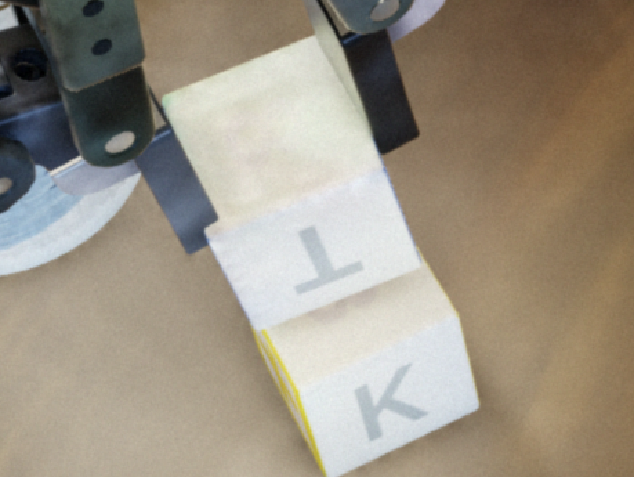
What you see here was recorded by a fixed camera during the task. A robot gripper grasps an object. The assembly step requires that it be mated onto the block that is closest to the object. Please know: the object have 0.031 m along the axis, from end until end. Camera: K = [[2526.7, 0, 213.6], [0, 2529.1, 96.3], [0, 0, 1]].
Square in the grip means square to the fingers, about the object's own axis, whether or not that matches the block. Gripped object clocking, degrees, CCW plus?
-8°
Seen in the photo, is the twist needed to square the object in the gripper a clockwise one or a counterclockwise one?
It's a counterclockwise twist.
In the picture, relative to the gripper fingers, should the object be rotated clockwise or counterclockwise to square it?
It should be rotated counterclockwise.
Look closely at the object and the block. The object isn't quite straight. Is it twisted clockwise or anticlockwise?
clockwise
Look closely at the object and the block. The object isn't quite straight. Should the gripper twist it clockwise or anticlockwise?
anticlockwise
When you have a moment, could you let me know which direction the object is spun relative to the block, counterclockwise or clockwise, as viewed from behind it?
Clockwise
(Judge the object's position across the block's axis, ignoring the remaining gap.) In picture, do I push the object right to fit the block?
Yes
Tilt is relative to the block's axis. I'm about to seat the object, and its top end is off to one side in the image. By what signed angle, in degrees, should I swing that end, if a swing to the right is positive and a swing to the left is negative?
4°
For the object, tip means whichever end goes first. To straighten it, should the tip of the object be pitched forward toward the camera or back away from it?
The tip should be pitched forward toward the camera.
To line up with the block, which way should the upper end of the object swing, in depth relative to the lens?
Away from the lens
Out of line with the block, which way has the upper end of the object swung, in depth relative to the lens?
Toward the lens
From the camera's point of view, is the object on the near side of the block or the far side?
The far side.
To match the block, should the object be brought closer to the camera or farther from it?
Closer
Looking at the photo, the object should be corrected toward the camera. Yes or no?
Yes
